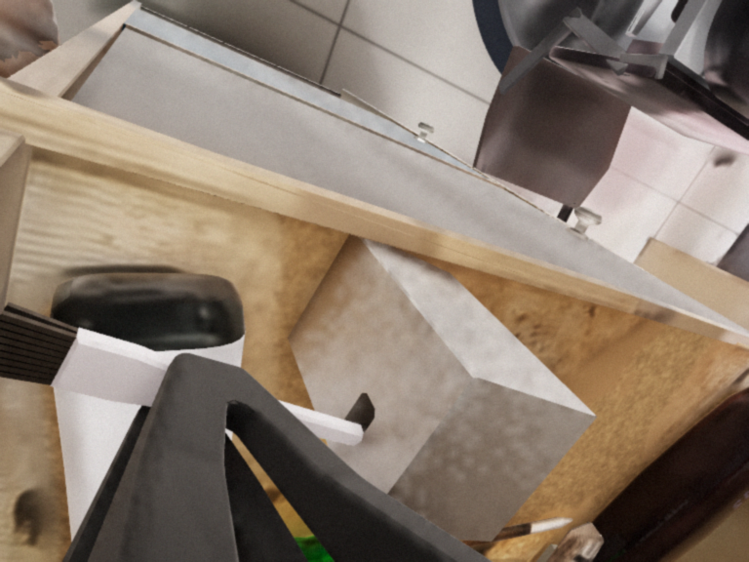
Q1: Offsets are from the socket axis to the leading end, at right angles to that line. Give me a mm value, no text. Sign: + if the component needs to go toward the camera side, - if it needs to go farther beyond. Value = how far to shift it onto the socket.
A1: -2.0
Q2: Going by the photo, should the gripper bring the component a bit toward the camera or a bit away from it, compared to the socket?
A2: A bit away from the camera, 2.0 mm.
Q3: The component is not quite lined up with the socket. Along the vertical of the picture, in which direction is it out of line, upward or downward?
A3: Downward
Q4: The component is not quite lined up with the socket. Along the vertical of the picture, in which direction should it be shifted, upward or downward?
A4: Upward
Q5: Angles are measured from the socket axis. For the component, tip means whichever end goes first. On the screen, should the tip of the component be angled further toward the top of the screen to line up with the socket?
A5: Yes
